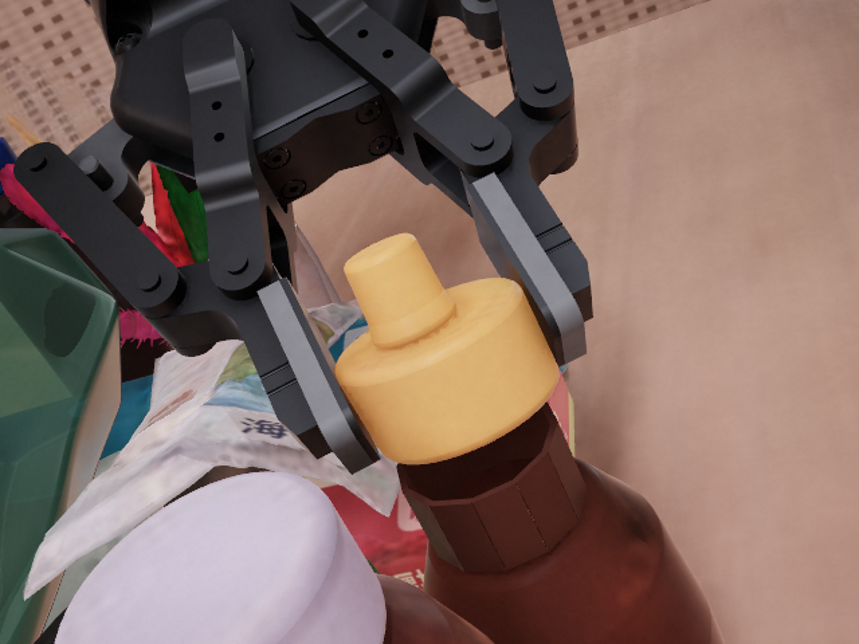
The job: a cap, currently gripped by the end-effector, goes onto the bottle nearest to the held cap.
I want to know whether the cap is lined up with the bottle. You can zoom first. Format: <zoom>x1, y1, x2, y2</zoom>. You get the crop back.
<zoom>290, 160, 690, 560</zoom>
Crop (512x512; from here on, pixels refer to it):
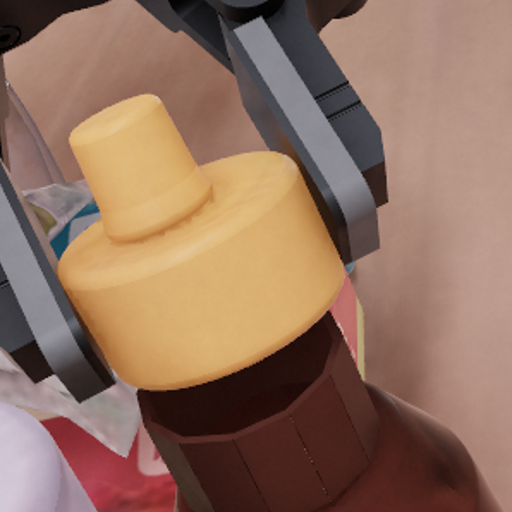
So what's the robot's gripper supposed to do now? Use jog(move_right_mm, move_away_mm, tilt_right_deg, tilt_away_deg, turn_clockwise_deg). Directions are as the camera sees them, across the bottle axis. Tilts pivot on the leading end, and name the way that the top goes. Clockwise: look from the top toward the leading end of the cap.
jog(-2.1, -2.7, 0, -12, 0)
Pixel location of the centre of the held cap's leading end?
[231, 322]
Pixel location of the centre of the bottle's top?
[237, 364]
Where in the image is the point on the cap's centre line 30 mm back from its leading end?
[151, 157]
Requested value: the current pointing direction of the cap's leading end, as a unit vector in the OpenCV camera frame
[0.42, 0.87, 0.26]
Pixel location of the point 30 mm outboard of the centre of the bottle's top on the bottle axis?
[163, 214]
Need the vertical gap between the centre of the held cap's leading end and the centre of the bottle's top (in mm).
5.7 mm
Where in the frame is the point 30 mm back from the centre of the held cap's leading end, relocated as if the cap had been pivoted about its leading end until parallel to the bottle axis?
[157, 169]
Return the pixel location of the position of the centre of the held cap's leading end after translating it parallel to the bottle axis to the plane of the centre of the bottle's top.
[244, 349]
